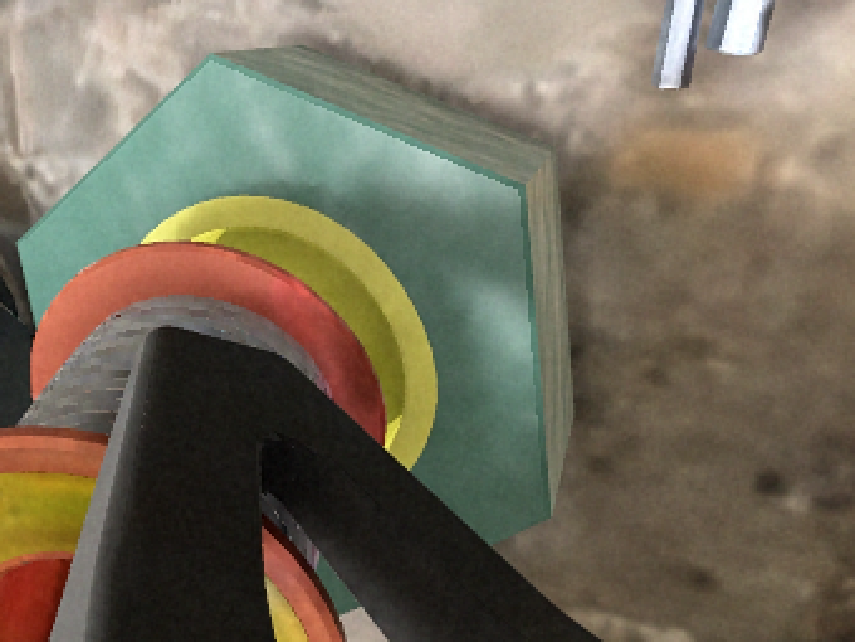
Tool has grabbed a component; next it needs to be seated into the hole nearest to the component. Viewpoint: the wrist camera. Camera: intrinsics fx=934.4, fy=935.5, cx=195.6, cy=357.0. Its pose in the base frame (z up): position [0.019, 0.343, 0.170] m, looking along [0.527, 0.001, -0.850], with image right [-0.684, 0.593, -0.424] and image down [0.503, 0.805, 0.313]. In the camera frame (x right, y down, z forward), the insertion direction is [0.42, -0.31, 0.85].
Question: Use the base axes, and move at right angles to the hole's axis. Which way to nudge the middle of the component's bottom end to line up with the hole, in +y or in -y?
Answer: +y
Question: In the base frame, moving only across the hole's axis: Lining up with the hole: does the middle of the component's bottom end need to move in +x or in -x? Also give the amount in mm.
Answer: +x, 8 mm
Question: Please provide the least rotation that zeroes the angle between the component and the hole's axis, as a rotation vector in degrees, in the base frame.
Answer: [14, 1, 0]
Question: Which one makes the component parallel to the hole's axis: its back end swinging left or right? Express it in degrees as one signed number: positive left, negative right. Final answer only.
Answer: +10
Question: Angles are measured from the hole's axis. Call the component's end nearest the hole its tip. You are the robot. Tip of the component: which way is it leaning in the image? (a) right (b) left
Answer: b
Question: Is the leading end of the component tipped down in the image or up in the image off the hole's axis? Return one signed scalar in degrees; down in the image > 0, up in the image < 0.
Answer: -10
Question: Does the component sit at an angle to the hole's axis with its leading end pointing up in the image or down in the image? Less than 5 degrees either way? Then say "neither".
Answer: Up
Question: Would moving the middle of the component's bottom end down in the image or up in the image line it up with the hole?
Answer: Down
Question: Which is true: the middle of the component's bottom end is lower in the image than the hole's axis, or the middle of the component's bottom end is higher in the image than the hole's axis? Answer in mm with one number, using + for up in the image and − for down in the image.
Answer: +7
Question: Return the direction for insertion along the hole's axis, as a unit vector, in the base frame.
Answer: [0.00, 0.00, -1.00]
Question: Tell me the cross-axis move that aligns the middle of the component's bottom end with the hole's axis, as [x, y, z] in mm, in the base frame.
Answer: [8.5, 2.4, 0.0]
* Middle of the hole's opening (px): [259, 369]
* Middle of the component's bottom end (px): [204, 403]
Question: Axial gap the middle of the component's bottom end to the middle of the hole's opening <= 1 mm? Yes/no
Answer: No
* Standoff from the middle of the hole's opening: 32 mm
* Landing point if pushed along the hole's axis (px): [289, 330]
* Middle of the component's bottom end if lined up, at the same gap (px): [171, 447]
